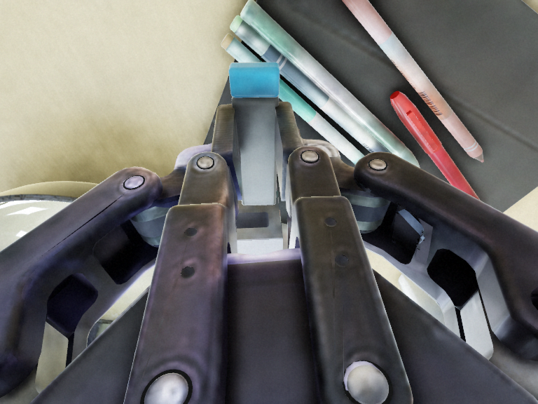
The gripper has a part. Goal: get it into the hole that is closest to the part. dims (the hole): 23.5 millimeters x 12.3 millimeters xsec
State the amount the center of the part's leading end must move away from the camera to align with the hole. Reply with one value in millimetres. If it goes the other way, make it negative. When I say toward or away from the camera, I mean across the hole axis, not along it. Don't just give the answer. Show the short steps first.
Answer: Leading end at (258, 201), hole at (247, 220)
Gap along the axis ≈ 11.9 mm
Pushed straight in, it lands at (259, 217)
Its miss has a component of 1.9 px away from the camera
Scale that way ≈ 1.23 px/mm
Offset = 1.9 / 1.23 = 1.5 mm
Answer: -1.5
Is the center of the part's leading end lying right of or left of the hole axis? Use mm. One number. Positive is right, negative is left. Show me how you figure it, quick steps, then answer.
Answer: Leading end at (258, 201), hole at (247, 220)
Gap along the axis ≈ 11.9 mm
Pushed straight in, it lands at (259, 217)
Its miss has a component of 11.8 px right
Scale that way ≈ 1.78 px/mm
Offset = 11.8 / 1.78 = 6.6 mm
Answer: +6.6
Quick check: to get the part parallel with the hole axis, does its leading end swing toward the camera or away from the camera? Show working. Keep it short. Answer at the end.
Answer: If it were straight, the part would be seen about 49° from end-on
It's seen about 43° from end-on
Its back end leans 49 - 43 = 6° toward the camera, so its leading end points away from the camera
Answer: Toward
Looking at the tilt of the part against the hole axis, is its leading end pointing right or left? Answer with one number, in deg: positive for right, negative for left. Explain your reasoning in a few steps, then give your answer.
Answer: Leading end at (258, 201)
50 mm back along its center line: (256, 119)
If it were straight, that would be at (255, 112)
The difference has a component of 0.2 px right
At about 2.39 px/mm, that's 0.2 / 2.39 = 0.1 mm
Its back end leans asin(0.1 / 50) = 0° that way
Answer: 0
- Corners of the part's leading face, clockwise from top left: (242, 197), (275, 196), (276, 206), (241, 206)
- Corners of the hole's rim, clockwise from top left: (227, 213), (268, 211), (269, 227), (226, 228)
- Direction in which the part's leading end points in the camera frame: [0.00, 0.68, 0.74]
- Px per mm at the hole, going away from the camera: 1.2
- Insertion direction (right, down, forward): [0.01, 0.76, 0.65]
